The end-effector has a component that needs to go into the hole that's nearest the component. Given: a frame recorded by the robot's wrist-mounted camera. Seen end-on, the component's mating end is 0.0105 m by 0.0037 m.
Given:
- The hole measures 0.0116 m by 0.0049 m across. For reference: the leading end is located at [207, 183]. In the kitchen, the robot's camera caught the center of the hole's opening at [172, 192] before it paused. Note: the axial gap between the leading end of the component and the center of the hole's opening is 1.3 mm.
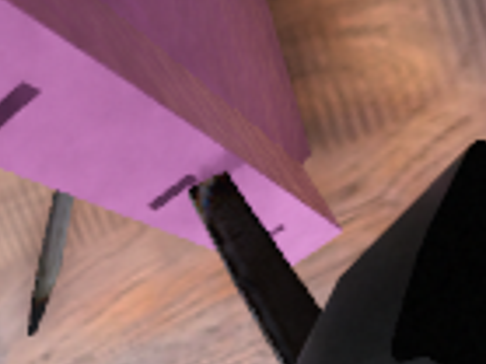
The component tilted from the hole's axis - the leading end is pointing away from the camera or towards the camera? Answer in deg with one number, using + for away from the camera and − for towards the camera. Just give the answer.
0
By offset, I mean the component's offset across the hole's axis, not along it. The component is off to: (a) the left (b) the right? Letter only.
b
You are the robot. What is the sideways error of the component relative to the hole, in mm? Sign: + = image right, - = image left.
+7.0 mm
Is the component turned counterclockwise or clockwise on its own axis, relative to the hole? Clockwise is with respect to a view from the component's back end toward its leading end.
Clockwise
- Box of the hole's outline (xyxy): [145, 172, 200, 211]
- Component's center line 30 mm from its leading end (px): [279, 304]
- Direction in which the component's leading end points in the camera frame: [-0.52, -0.84, 0.16]
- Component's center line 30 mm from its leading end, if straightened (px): [279, 304]
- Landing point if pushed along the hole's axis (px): [204, 178]
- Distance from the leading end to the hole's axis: 7.3 mm
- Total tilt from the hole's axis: 0 deg
